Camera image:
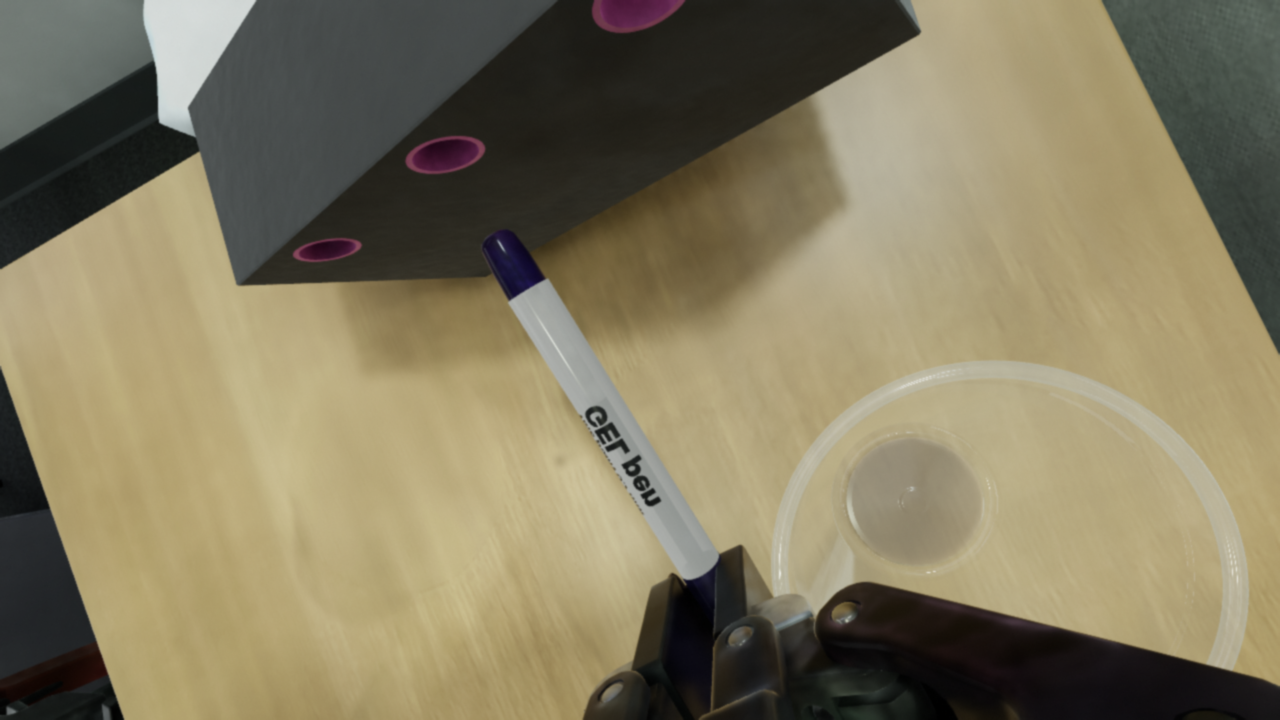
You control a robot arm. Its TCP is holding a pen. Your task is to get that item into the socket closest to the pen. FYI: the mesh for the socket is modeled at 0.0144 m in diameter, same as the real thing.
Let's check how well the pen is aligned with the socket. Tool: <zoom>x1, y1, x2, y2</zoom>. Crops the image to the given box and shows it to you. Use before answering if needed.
<zoom>320, 90, 660, 430</zoom>
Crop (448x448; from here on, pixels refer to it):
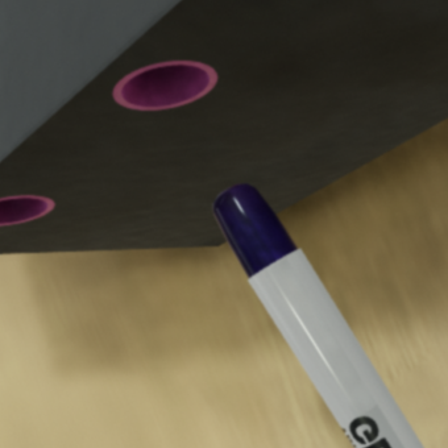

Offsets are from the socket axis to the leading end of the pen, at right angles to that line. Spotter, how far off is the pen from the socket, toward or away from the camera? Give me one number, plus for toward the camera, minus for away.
-1.7 mm

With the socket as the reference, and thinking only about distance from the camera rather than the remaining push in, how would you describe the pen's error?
Further from the camera than the target

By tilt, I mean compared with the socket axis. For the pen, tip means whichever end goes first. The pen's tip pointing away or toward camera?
toward

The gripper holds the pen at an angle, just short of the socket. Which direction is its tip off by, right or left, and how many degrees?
Left, 15.7 degrees

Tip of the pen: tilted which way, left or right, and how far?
15.7° to the left

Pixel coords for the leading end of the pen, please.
(227,189)

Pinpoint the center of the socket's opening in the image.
(166,86)

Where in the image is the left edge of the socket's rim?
(122,96)

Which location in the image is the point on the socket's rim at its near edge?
(159,67)

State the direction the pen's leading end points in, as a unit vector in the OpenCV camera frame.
[-0.51, -0.85, -0.14]

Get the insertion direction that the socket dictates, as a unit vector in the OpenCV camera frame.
[-0.29, -0.96, 0.05]

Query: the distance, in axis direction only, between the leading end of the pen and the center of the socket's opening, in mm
18.6 mm

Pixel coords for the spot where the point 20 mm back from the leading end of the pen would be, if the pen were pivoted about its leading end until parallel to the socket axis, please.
(261,303)

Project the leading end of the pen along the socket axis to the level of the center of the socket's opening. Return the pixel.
(196,84)
